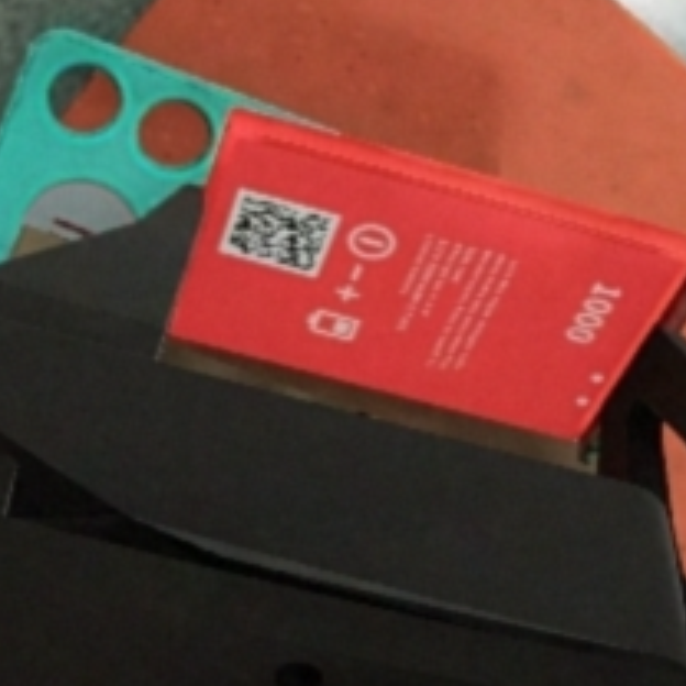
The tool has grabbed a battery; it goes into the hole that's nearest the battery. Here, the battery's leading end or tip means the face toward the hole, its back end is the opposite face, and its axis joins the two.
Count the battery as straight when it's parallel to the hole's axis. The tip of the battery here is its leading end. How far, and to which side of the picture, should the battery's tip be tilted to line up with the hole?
4° to the left
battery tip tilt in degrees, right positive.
4
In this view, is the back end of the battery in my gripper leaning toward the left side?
Yes
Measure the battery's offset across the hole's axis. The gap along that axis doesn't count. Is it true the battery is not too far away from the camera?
No
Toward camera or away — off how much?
8.2 mm away from the camera.
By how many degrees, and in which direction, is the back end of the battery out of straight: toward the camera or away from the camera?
9°, toward the camera
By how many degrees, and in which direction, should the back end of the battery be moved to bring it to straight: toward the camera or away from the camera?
9°, away from the camera
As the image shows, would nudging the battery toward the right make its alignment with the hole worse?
Yes
